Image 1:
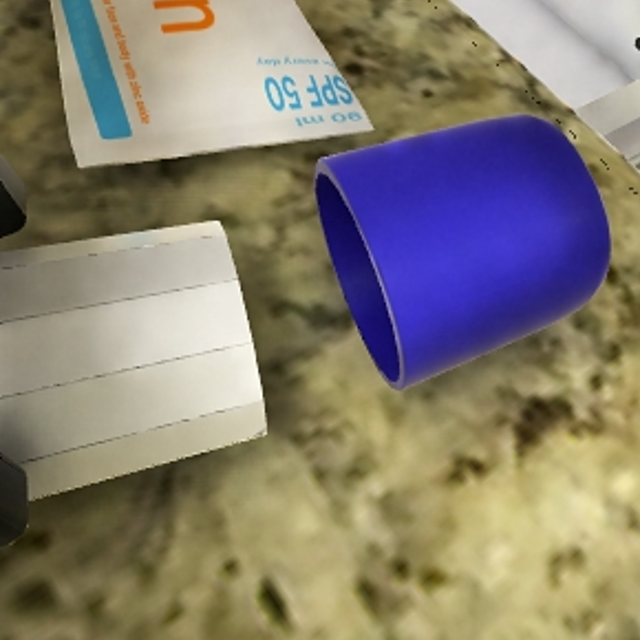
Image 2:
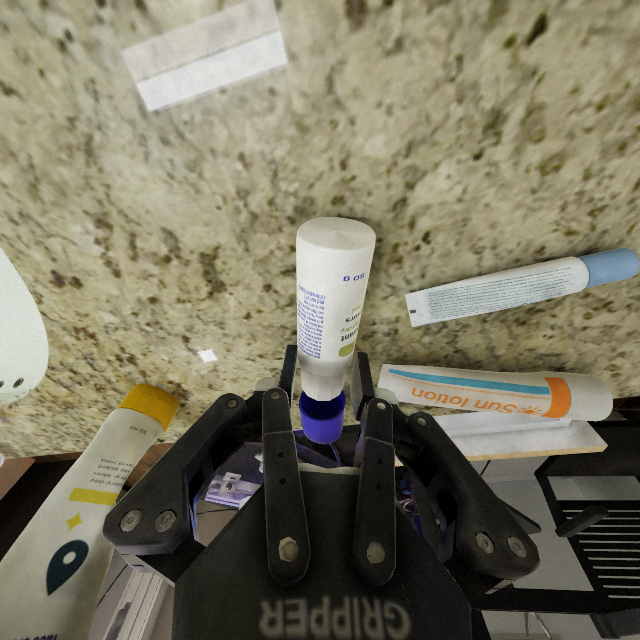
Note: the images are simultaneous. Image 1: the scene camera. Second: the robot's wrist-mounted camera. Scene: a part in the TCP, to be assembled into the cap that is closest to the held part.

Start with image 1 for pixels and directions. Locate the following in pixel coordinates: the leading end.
(242, 329)
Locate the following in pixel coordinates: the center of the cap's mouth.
(356, 279)
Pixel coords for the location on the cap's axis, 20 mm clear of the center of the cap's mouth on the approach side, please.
(220, 324)
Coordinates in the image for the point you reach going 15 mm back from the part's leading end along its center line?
(126, 354)
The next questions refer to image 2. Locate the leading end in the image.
(322, 381)
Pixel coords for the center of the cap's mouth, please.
(322, 400)
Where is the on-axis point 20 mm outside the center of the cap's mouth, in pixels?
(321, 383)
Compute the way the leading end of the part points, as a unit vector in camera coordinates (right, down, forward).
[-0.05, 0.74, 0.67]
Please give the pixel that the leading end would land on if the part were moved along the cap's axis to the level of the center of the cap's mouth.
(322, 396)
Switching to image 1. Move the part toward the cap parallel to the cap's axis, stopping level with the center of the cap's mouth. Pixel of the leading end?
(357, 290)
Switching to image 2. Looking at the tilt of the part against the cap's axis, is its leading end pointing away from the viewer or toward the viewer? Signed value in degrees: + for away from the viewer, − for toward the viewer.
6
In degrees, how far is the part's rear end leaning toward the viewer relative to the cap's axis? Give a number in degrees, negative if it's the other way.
6
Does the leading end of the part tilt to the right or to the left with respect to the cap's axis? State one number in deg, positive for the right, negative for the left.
-4
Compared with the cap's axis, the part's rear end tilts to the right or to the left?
Right
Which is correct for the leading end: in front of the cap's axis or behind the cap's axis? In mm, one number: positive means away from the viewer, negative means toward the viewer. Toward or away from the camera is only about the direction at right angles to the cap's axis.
3.4
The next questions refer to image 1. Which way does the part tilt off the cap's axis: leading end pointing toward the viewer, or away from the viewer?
Away
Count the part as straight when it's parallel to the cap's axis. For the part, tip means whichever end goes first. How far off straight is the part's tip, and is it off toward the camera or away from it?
3°, away from the camera
